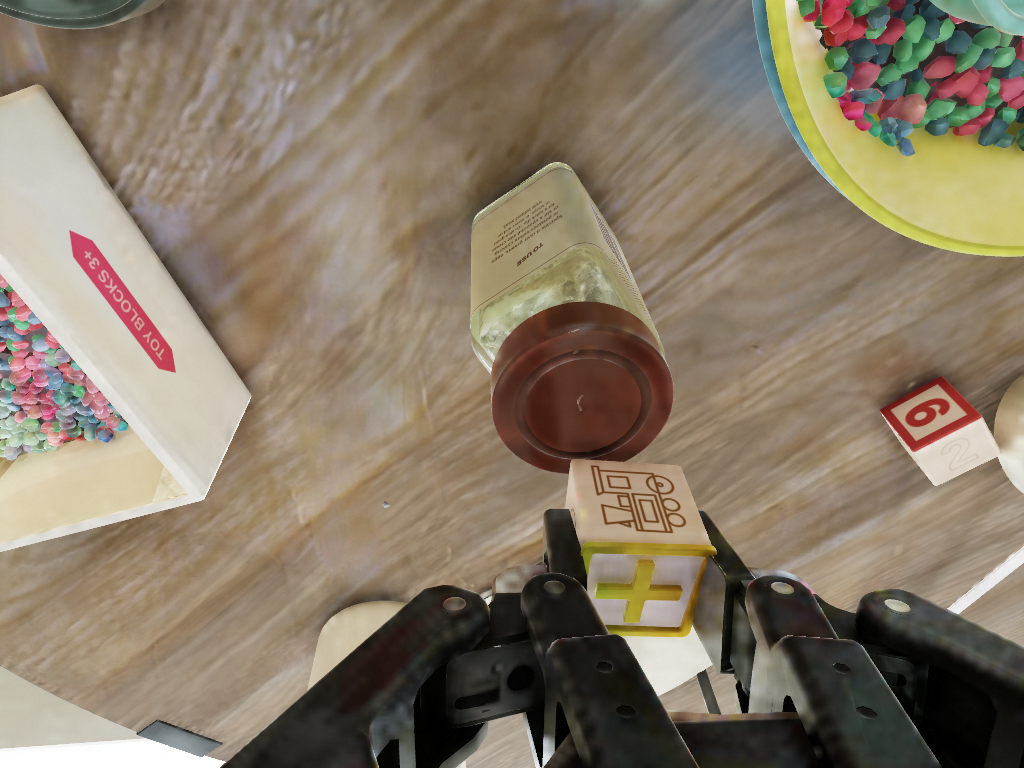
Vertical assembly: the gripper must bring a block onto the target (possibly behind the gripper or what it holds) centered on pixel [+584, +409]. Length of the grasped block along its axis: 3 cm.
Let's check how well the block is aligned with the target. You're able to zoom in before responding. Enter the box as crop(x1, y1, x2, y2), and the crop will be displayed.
crop(420, 270, 840, 690)
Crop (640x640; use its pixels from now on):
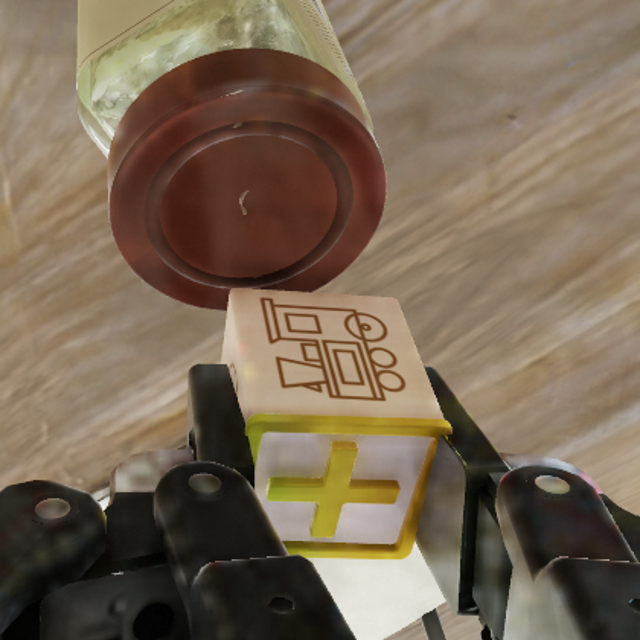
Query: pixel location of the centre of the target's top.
(249, 212)
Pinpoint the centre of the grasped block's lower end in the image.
(302, 357)
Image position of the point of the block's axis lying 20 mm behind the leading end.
(321, 444)
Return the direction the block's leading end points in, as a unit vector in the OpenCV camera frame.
[-0.01, -0.52, 0.86]
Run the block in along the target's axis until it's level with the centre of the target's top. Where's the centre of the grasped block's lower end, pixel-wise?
(297, 337)
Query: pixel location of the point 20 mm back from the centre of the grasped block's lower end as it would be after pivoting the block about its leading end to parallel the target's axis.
(325, 451)
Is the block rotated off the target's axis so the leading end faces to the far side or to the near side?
Far side
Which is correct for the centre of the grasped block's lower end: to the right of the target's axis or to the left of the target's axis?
Right
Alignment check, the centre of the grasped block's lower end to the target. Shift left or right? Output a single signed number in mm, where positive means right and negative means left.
-3.0
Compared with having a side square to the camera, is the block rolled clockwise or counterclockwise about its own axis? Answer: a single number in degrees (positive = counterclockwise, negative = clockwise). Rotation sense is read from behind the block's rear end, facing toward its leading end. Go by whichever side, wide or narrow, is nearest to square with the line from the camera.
-16.9
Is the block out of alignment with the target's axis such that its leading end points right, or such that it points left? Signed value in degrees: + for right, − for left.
1.0
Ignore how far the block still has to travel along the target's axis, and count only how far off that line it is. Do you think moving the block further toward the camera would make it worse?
No
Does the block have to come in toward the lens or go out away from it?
in
